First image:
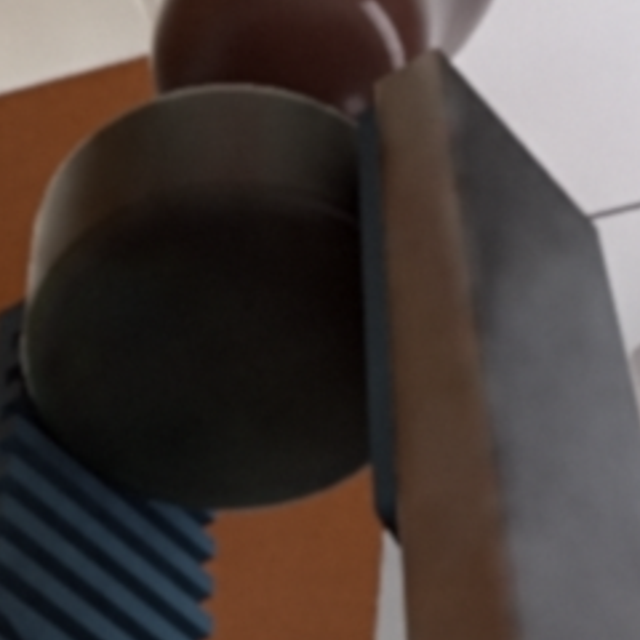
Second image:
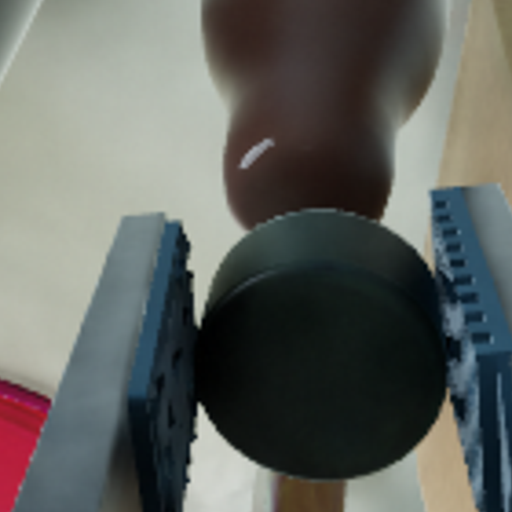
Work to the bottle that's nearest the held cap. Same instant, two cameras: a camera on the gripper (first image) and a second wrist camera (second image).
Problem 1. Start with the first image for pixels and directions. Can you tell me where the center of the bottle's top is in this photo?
x=283, y=90
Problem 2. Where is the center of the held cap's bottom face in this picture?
x=228, y=246
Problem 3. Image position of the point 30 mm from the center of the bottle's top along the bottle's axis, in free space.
x=255, y=234
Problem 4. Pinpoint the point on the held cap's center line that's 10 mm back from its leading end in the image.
x=231, y=322
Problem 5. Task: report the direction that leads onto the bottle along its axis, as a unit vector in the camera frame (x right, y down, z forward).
[0.04, -0.37, 0.93]
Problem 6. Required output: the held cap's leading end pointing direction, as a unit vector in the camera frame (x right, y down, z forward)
[-0.07, -0.52, 0.85]
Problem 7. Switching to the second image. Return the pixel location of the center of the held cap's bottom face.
x=325, y=313
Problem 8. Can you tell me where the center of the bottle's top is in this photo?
x=305, y=206
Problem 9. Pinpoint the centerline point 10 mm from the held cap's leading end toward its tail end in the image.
x=321, y=356
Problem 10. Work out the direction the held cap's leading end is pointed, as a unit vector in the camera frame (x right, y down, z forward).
[0.09, -0.33, 0.94]
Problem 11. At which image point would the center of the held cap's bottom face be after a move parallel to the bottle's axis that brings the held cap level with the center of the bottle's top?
x=332, y=197
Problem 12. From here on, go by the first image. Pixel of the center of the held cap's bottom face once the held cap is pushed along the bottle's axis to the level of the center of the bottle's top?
x=255, y=126
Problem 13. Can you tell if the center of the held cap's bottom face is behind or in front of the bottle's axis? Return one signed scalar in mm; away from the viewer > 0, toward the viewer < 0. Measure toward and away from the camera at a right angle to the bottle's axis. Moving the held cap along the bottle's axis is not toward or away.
+4
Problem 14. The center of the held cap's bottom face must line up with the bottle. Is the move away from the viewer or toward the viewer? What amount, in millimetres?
4 mm toward
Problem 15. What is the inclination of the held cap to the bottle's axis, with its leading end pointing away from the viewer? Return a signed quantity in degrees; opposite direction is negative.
-8
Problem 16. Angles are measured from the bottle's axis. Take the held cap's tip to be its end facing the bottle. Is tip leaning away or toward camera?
toward
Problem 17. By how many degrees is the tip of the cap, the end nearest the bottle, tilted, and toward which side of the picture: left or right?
8° to the left
